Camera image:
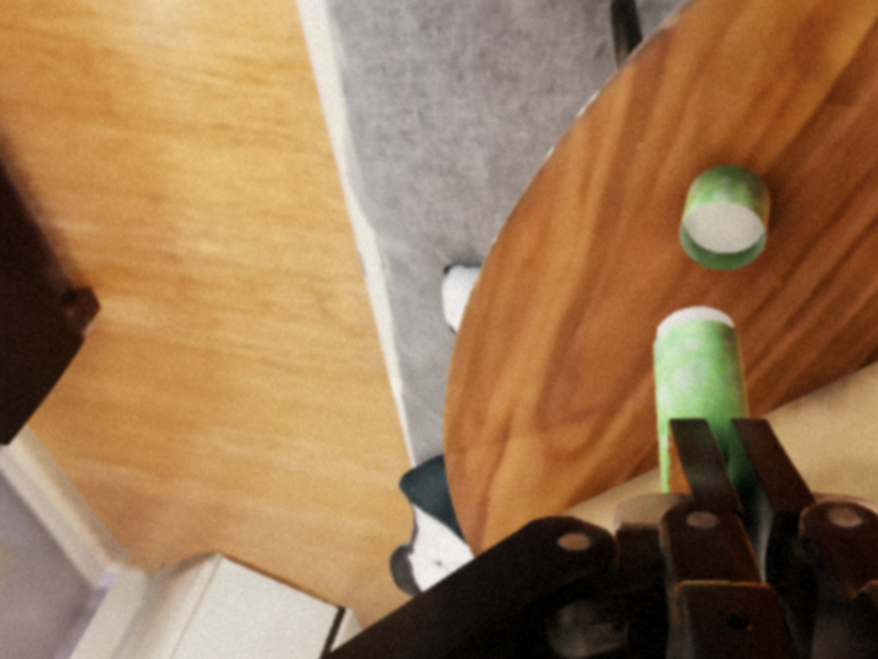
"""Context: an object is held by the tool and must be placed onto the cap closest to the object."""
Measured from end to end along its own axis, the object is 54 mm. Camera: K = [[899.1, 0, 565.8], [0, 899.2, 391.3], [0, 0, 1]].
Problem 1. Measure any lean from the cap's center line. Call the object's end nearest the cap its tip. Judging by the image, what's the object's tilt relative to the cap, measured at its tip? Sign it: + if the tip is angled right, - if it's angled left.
-13°

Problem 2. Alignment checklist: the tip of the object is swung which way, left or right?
left

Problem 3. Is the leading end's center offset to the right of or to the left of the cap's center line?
Left

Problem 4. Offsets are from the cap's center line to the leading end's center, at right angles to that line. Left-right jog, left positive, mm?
-3 mm

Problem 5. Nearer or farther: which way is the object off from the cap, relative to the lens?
Farther

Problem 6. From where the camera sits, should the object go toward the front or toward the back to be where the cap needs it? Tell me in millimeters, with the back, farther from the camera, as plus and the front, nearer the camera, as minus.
-12 mm

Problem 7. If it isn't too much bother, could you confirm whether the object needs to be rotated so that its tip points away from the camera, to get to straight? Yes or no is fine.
Yes

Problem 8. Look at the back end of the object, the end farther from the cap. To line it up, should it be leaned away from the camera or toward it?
Toward it

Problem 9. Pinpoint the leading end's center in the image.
(694, 326)

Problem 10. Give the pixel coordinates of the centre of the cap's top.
(724, 223)

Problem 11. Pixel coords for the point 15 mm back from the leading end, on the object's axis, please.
(700, 387)

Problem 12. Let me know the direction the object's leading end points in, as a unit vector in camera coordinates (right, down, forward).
[-0.01, -0.86, 0.51]

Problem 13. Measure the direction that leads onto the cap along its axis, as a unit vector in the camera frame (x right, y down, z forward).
[0.21, -0.74, 0.64]

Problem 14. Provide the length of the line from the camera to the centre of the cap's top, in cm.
20.0 cm

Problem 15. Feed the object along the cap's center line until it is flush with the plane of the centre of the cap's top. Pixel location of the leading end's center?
(705, 264)

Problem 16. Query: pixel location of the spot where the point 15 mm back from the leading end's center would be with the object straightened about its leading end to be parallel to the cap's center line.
(685, 378)
